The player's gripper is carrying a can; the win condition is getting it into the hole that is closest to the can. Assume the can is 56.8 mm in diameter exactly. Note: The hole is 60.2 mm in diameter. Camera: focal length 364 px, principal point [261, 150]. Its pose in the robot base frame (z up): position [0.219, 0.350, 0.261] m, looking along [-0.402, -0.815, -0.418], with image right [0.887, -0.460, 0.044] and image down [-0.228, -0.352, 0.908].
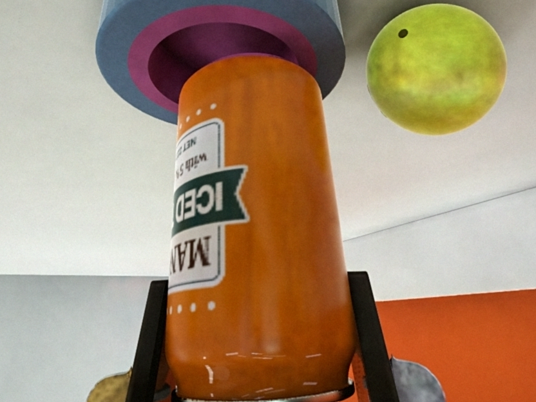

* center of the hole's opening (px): [224, 76]
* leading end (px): [250, 91]
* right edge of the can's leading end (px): [309, 90]
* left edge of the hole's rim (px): [149, 77]
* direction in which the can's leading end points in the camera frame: [-0.05, -0.90, 0.43]
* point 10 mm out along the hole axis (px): [224, 97]
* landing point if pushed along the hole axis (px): [249, 81]
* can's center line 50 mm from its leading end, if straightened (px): [254, 209]
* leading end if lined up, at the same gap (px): [224, 86]

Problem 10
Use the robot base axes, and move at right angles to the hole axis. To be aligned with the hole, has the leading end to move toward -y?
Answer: no

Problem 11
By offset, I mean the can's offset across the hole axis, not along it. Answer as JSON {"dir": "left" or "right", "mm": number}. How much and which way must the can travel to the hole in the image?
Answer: {"dir": "left", "mm": 10.3}

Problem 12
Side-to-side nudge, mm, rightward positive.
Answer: -10.3 mm

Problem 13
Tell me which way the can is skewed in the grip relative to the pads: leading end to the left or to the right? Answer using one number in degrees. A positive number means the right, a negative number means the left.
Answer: -0.5

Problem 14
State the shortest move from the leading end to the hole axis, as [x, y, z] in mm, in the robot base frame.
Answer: [-7.2, 8.2, 0.0]

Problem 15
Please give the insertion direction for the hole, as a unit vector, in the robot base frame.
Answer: [0.00, 0.00, -1.00]

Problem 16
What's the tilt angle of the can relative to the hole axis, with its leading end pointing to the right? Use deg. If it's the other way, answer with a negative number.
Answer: -0.2
